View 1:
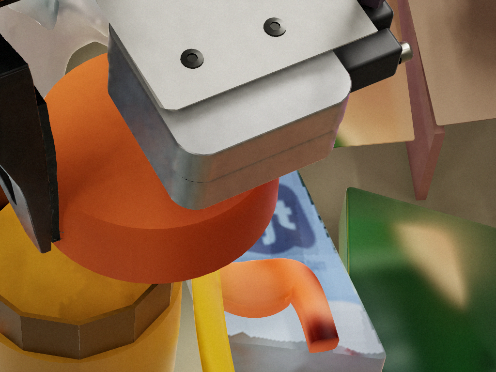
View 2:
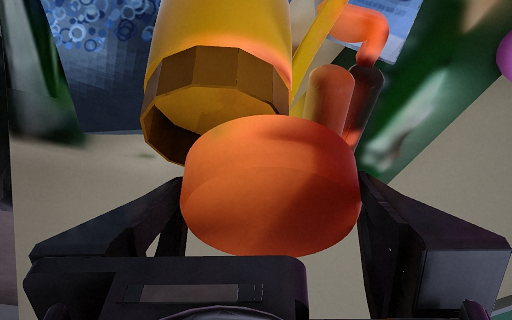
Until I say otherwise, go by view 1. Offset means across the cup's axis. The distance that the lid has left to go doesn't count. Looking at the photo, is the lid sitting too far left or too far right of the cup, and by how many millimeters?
Too far right, 23.7 mm
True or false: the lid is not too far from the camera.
False
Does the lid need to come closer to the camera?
Yes.
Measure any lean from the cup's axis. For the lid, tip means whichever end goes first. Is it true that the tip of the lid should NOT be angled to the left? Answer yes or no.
no
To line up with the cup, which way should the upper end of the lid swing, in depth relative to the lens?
Toward the lens
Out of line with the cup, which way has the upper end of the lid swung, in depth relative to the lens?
Away from the lens
